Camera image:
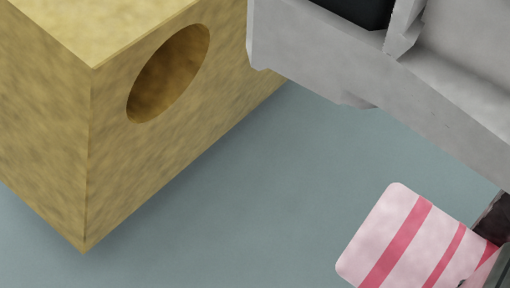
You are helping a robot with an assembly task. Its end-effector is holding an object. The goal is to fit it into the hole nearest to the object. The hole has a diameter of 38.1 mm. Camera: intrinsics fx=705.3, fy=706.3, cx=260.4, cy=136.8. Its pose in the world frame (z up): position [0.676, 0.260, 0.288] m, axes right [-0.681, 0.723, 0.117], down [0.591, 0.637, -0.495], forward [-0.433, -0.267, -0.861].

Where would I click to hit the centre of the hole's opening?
[169, 74]
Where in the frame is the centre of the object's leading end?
[362, 224]
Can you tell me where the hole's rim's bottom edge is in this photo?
[132, 122]
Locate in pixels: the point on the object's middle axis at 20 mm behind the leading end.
[421, 264]
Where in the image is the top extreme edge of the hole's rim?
[207, 26]
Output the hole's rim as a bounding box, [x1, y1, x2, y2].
[126, 23, 209, 123]
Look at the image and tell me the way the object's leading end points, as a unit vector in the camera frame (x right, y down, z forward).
[-0.81, -0.55, 0.19]
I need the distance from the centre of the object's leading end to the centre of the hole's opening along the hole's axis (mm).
75.7 mm
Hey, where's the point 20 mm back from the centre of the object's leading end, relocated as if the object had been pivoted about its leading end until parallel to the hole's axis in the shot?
[419, 268]
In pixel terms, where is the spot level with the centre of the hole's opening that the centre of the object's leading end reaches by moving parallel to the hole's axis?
[170, 74]
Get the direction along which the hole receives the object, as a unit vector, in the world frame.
[0.07, -1.00, 0.00]
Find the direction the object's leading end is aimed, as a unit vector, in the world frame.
[0.14, -0.99, 0.01]
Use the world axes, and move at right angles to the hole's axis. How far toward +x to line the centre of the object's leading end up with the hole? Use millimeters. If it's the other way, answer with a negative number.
0.2
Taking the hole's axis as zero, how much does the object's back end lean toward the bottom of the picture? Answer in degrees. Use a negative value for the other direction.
-4
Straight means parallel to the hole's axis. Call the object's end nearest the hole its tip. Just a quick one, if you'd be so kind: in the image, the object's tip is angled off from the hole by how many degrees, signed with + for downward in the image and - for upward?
+4°
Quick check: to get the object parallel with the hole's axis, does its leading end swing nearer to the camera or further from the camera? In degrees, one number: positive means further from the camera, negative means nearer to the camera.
3
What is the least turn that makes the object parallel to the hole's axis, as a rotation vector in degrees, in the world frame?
[1, 0, -4]
